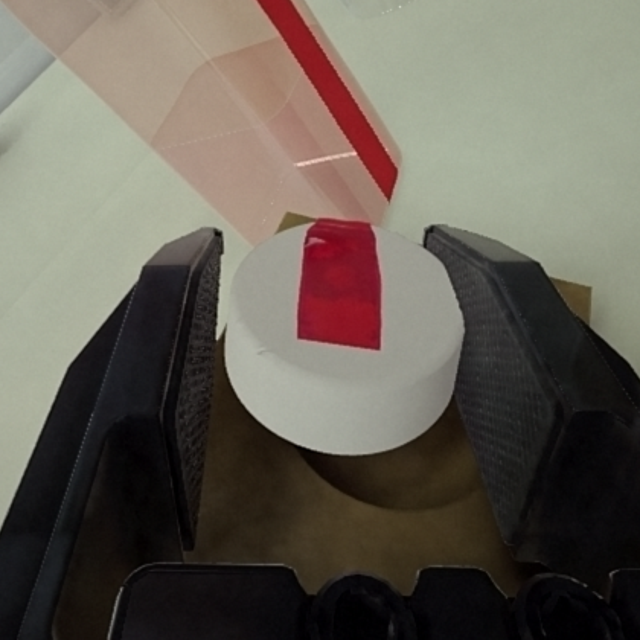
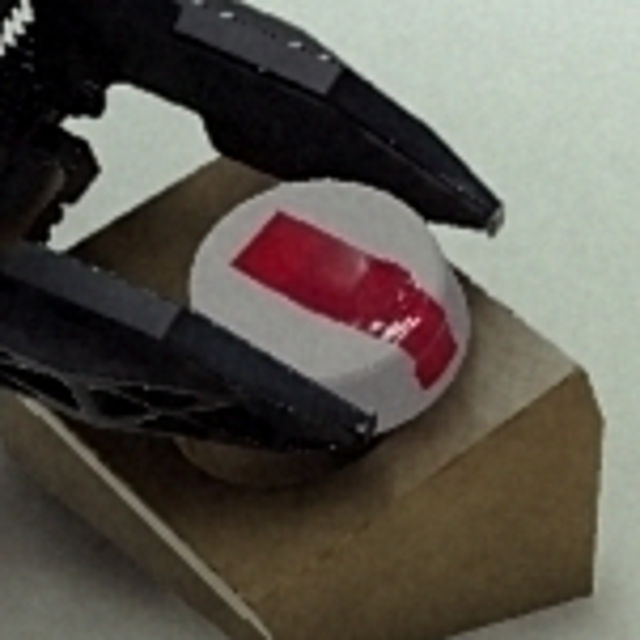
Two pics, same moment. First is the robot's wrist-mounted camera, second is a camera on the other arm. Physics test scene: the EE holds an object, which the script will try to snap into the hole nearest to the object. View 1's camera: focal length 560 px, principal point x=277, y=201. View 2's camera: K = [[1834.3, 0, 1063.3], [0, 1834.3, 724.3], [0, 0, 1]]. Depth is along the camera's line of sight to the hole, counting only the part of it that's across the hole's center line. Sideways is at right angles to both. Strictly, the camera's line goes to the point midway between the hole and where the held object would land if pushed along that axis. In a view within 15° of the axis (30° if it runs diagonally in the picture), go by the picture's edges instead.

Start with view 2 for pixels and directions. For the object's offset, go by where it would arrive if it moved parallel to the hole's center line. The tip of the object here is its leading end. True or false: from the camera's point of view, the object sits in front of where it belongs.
False

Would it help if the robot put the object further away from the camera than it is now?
No

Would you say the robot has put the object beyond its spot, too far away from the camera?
Yes

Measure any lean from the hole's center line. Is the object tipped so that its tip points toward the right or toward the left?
Its tip points toward the left.

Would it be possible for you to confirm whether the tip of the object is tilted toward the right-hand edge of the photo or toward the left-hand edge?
It is tilted toward the left-hand edge.

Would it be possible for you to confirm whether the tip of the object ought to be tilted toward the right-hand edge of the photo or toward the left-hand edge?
It ought to be tilted toward the right-hand edge.

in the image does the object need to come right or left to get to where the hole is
left

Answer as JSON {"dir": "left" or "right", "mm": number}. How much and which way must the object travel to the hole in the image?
{"dir": "left", "mm": 10}

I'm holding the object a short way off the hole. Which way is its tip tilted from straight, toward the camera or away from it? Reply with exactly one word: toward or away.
away
